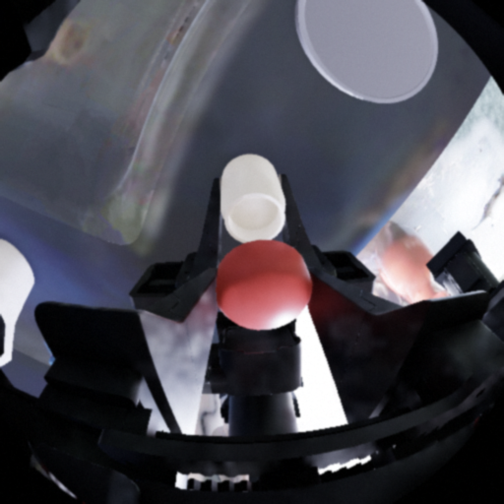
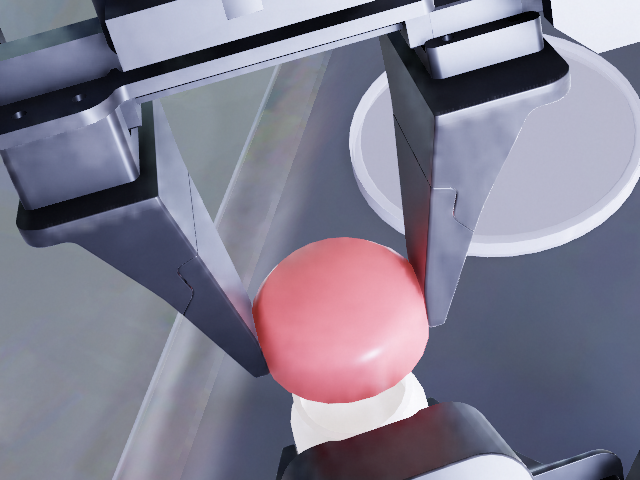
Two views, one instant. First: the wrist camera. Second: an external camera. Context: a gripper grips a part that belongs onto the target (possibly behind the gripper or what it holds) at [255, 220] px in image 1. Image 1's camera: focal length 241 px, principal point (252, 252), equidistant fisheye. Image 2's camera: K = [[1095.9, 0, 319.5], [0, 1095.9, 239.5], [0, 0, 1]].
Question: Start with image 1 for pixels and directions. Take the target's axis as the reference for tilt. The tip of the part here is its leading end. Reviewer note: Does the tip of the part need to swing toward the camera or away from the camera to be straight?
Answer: The tip needs to swing 6° toward the camera.

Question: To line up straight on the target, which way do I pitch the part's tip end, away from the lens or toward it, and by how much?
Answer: Toward the lens, 6°

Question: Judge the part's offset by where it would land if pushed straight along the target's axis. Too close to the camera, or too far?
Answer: Too far.
